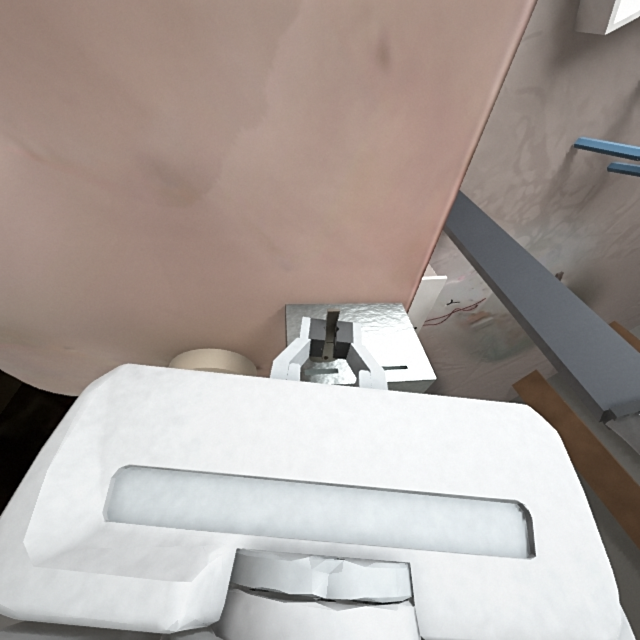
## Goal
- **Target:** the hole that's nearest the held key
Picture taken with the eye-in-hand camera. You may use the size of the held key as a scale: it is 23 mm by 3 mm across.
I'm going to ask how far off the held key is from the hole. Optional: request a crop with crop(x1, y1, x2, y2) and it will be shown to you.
crop(270, 290, 370, 390)
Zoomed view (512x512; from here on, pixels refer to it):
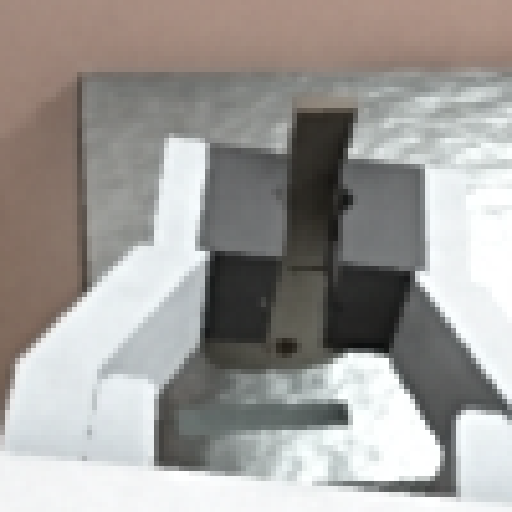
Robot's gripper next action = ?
Shift the held key 8.1 mm toward the viewer. Then push it straight in.
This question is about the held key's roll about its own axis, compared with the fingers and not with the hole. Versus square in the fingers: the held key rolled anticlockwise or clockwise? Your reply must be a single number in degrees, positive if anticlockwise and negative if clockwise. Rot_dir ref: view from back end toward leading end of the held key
+11
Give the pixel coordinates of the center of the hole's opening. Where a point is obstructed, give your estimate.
(265, 417)
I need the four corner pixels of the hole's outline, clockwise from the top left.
(176, 408), (348, 400), (353, 426), (178, 436)
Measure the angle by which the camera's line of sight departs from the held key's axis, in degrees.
32°
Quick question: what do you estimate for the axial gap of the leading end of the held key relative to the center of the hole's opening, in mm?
1.9 mm
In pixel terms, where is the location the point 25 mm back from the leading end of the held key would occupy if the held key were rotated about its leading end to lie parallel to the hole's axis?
(299, 256)
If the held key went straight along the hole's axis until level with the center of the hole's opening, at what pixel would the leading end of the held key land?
(274, 369)
